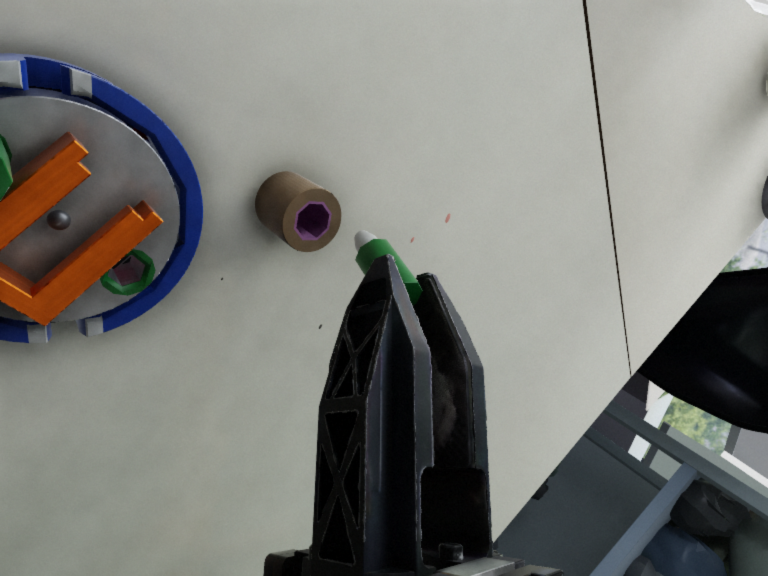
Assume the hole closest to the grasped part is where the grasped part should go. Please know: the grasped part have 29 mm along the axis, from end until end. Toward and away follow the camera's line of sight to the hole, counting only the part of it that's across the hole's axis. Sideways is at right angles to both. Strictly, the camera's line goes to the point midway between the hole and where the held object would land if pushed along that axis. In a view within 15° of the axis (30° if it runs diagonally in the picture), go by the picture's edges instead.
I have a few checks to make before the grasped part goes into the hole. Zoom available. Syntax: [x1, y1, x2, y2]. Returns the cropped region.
[270, 160, 410, 300]
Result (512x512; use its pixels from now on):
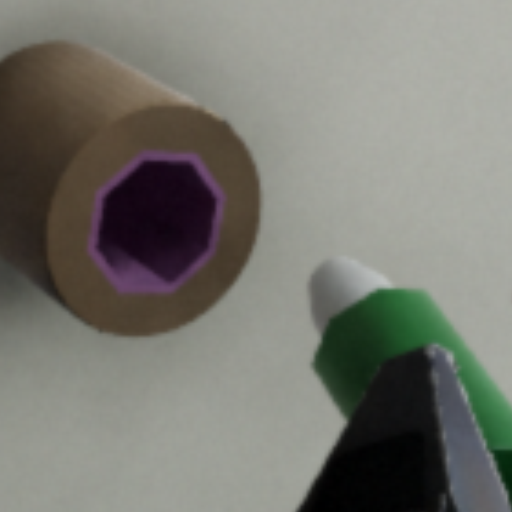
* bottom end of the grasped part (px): (332, 278)
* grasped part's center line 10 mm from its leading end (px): (382, 349)
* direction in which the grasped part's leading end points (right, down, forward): [-0.43, -0.65, 0.63]
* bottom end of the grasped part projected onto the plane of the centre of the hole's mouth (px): (207, 201)

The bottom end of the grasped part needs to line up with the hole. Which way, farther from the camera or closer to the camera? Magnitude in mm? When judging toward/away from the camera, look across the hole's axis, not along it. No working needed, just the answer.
3 mm closer

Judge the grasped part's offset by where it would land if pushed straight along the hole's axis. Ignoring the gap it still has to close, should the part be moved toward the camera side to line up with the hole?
Yes

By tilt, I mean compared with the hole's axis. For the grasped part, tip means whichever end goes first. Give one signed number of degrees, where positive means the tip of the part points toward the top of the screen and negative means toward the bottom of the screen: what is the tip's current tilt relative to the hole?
16
